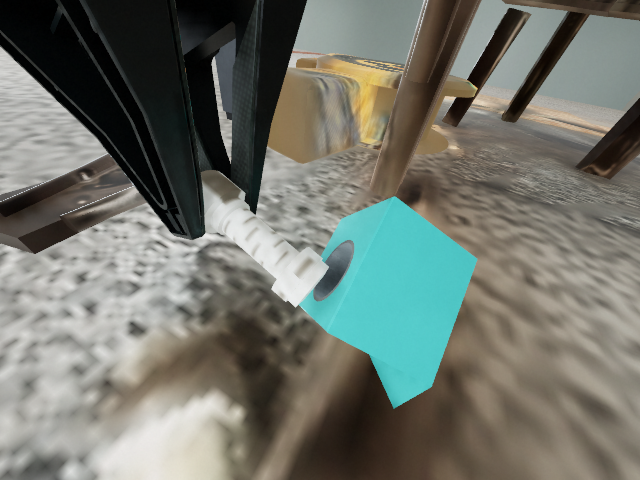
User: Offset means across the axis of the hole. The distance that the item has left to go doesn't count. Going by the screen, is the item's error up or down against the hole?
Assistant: The error is down on the screen.

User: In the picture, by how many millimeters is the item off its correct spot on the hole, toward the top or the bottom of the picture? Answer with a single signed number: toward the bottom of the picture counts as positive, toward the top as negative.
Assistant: +9 mm

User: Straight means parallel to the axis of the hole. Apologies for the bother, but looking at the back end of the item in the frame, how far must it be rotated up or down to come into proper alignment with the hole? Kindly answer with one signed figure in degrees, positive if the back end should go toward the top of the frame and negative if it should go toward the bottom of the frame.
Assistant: -9.9°

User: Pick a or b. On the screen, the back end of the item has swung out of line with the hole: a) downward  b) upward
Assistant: b

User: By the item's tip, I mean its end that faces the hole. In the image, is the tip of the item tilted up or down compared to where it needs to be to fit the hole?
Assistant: down

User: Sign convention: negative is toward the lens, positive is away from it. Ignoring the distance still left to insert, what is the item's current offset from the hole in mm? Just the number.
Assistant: -7

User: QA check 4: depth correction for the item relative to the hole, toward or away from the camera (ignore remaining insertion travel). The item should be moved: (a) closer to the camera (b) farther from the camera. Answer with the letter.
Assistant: b

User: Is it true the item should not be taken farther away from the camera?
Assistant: No

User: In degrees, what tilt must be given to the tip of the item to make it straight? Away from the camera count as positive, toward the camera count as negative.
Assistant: +18.8°

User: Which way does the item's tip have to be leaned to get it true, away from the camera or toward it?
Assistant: Away

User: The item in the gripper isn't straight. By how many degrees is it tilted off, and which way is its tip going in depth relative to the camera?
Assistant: 18.8°, tip toward the camera
